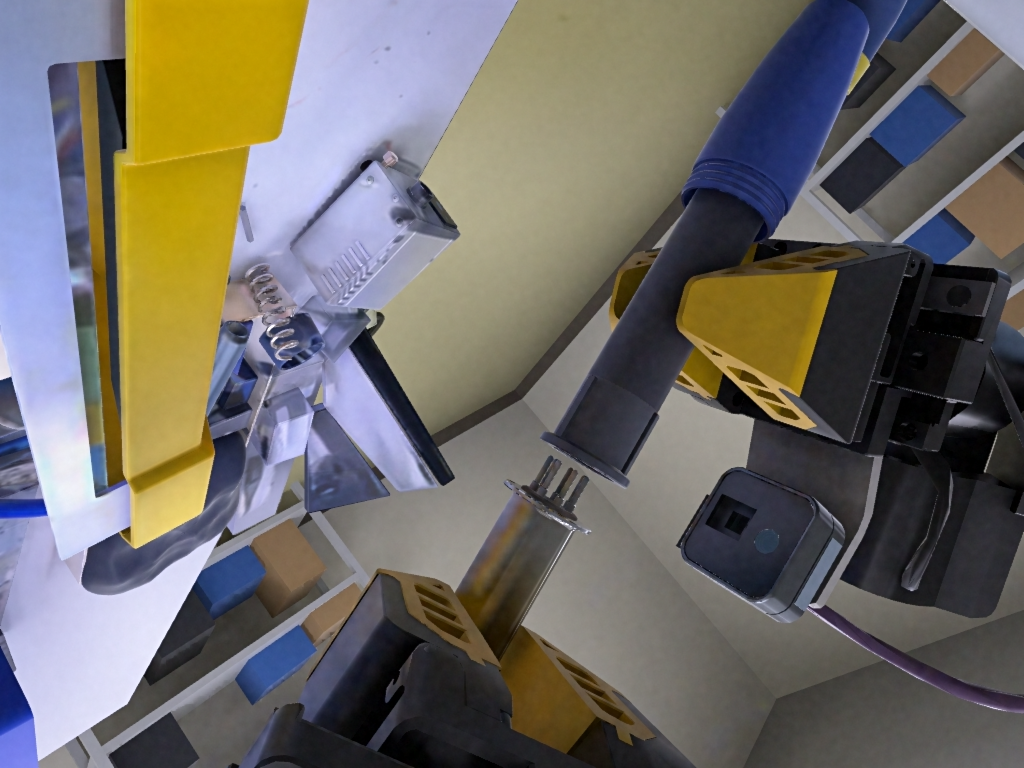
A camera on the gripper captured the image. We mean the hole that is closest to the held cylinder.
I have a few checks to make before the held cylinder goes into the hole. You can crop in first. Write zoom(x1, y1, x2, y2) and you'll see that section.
zoom(470, 450, 680, 660)
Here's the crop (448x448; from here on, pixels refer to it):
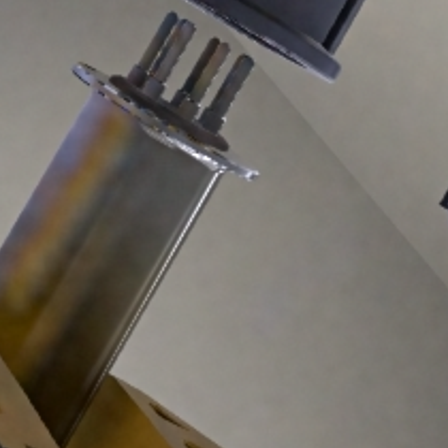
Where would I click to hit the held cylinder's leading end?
(214, 35)
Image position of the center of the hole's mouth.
(239, 28)
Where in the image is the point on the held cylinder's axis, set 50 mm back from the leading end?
(25, 359)
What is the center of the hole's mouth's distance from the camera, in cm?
20.4 cm
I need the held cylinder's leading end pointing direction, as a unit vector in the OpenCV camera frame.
[0.51, -0.86, 0.07]
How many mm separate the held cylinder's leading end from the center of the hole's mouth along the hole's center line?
3 mm
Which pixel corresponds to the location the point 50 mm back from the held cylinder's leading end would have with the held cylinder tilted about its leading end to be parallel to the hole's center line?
(24, 360)
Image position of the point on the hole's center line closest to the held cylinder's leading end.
(229, 46)
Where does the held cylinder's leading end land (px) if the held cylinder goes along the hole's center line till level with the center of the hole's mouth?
(224, 17)
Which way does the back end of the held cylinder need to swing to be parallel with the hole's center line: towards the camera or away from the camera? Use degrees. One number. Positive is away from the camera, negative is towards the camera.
-1
